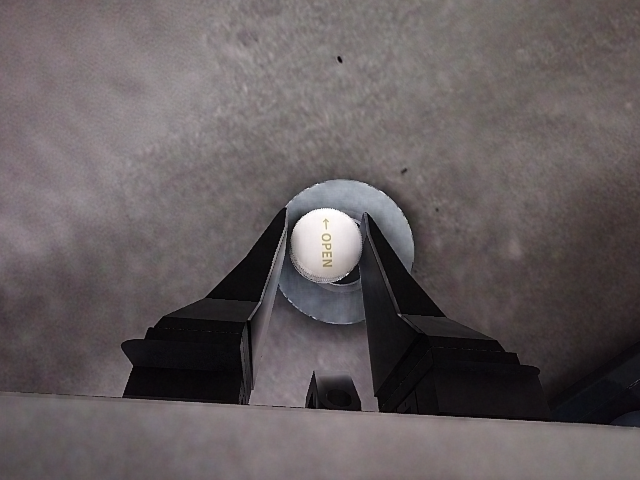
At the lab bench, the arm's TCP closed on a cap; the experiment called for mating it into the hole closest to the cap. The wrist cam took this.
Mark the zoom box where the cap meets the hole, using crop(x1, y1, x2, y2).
crop(210, 160, 410, 360)
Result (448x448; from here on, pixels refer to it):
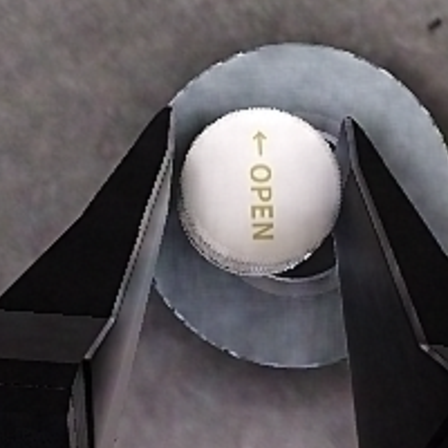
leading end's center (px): (254, 201)
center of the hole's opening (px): (296, 203)
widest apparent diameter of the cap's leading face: 151 px
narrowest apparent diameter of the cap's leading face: 146 px
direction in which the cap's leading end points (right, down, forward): [-0.10, 0.22, 0.97]
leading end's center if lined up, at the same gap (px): (298, 203)
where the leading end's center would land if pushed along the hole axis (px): (253, 201)
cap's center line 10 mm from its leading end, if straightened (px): (255, 199)
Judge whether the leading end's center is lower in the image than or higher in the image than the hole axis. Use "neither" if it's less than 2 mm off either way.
neither
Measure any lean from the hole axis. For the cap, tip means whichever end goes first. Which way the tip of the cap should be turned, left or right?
It should be turned to the right.
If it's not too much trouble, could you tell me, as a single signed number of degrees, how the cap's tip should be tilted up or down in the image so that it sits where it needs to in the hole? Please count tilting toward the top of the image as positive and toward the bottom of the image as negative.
+10°
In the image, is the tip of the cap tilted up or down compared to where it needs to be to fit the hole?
down
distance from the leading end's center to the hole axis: 8.8 mm
